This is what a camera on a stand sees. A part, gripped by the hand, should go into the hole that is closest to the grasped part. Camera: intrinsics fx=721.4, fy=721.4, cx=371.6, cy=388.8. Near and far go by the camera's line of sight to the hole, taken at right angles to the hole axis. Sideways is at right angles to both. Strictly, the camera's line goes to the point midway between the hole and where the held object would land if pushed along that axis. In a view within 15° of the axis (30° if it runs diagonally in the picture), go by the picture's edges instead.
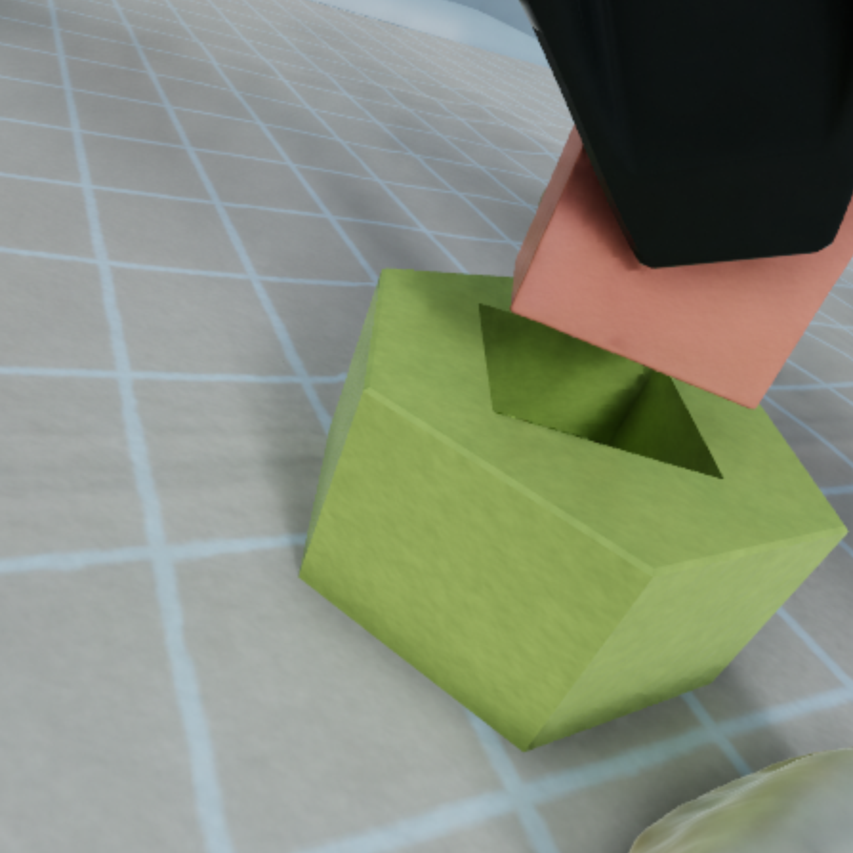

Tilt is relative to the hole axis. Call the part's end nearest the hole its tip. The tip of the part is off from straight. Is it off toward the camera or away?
toward
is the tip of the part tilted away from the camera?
no
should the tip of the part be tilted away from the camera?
yes
